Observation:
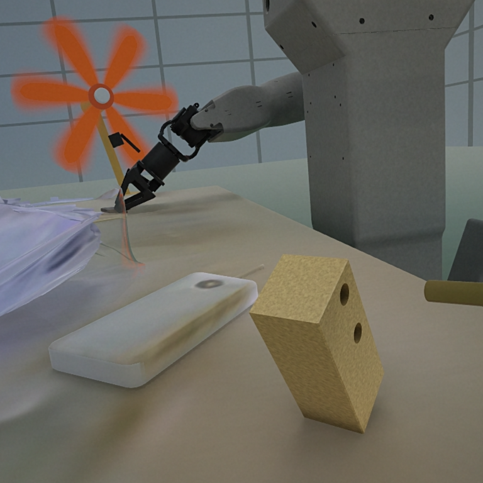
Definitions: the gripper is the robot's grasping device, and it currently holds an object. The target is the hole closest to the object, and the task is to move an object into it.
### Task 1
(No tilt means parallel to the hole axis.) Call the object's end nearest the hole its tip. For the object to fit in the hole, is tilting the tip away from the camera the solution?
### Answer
No
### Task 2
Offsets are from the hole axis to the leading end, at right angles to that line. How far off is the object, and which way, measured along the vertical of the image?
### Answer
4.3 mm toward the top
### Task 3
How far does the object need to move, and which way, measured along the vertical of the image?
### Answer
4.3 mm toward the bottom
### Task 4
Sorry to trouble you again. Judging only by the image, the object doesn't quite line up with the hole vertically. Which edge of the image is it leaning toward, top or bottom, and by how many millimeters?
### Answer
Top, 4.3 mm
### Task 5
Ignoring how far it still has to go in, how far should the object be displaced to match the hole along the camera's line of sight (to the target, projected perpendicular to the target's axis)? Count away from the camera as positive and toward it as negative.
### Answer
+4.4 mm
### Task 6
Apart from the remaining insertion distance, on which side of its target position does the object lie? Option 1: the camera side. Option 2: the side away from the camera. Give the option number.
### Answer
1
